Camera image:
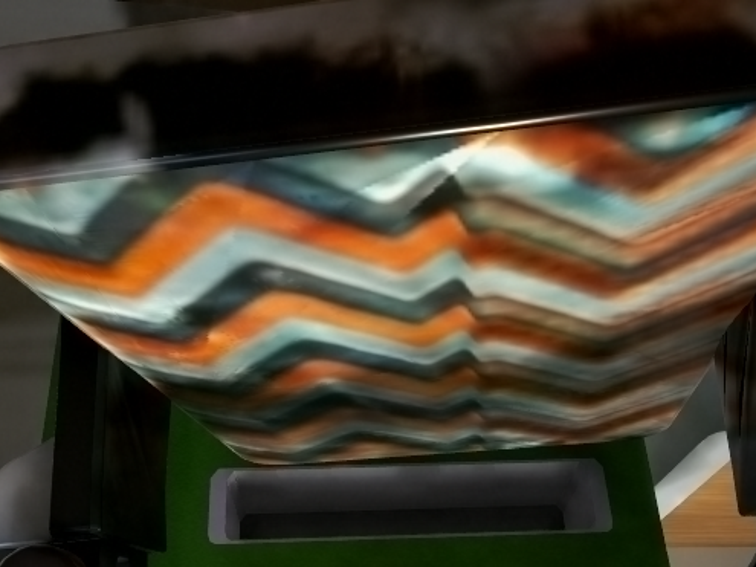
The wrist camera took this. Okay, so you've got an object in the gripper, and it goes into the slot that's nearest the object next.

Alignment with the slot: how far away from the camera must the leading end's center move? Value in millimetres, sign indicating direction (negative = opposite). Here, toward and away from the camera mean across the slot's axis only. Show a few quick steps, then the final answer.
Leading end at (448, 418), slot at (410, 499)
Gap along the axis ≈ 30.8 mm
Pushed straight in, it lands at (435, 482)
Its miss has a component of 21.7 px farther from the camera
Scale that way ≈ 4.04 px/mm
Offset = 21.7 / 4.04 = 5.4 mm
=> -5.4
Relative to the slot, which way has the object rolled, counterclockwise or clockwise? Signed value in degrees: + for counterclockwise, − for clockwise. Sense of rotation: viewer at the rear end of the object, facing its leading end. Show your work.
Across its leading end, its midline runs from (263, 432) to (645, 403)
Matched to the slot, that would run from (263, 436) to (645, 400)
So it's rolled about 1° clockwise
=> -1
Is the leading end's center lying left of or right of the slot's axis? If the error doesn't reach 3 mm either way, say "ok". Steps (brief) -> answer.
Leading end at (448, 418), slot at (410, 499)
Gap along the axis ≈ 30.8 mm
Pushed straight in, it lands at (435, 482)
Its miss has a component of 21.2 px right
Scale that way ≈ 4.42 px/mm
Offset = 21.2 / 4.42 = 4.8 mm
=> Right
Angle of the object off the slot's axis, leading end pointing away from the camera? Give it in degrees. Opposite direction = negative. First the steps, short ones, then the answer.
If it were straight, the object would be seen about 29° from end-on
It's seen about 16° from end-on
Its rear end leans 29 - 16 = 13° closer to the camera, so its leading end points farther from the camera
=> 13
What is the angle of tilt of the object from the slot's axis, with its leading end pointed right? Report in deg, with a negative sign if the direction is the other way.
7
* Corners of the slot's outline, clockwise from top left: (227, 471), (586, 461), (597, 529), (224, 540)
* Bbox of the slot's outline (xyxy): [224, 461, 597, 540]
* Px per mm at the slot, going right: 4.4
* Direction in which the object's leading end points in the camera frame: [0.14, 0.25, 0.96]
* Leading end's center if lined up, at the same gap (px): (420, 438)
